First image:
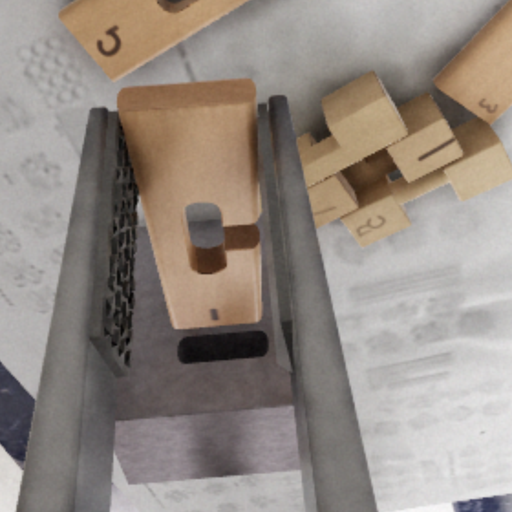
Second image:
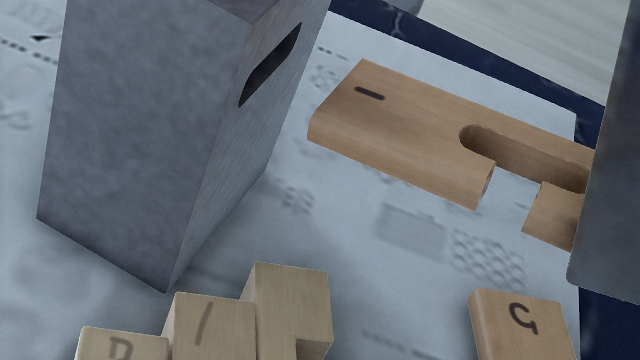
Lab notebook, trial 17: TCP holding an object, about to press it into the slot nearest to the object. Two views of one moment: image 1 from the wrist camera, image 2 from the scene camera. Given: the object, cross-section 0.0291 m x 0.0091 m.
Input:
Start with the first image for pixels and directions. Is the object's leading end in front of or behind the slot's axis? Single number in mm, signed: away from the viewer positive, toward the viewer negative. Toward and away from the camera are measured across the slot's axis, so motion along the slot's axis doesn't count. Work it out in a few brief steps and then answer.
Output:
The first image: leading end at (216, 314), slot at (222, 346)
The second image: leading end at (335, 97), slot at (271, 63)
Let g be the gap along the axis, d the offset away from the first image's camera, and s the offset to the right in the first image
s ≈ -0.1 mm
In the first image it looks 10.2 mm out along the axis: 0.6 g + 0.8 d = 10.2
In the second image it looks 16.8 mm out along the axis: 0.98 g + 0.15 d - 0.15 s = 16.8
Solving: g = 17.1 mm, d = -0.1 mm
Answer: -0.1
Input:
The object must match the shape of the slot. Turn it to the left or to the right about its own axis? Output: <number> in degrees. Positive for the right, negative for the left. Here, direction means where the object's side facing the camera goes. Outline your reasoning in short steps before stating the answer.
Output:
Across its leading end, its midline runs from (171, 317) to (261, 310)
Matched to the slot, that would run from (171, 316) to (261, 311)
So it's rolled about 2° to the right
Answer: -2
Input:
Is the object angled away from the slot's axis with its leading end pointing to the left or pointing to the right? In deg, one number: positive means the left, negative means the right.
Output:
1
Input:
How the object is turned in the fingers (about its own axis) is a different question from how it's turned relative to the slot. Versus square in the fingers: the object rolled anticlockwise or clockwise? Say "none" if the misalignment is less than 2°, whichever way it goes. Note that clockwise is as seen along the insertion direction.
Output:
none
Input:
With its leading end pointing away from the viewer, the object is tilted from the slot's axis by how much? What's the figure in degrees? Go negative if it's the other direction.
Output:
10
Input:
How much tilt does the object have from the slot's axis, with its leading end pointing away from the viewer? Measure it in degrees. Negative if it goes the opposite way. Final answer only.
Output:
10
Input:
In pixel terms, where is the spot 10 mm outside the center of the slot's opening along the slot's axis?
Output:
(219, 327)
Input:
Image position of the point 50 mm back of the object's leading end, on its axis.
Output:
(203, 215)
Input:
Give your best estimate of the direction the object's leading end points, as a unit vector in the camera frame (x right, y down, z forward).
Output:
[0.03, 0.70, 0.72]
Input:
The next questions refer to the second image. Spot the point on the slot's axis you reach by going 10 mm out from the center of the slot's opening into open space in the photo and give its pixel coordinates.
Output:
(308, 83)
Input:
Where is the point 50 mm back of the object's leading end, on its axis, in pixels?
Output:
(541, 182)
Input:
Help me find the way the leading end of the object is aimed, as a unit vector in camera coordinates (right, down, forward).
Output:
[-0.89, -0.39, 0.24]
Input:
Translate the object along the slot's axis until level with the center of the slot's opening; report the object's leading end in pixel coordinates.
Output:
(271, 62)
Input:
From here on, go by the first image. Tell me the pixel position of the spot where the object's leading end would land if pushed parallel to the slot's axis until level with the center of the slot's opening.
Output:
(222, 347)
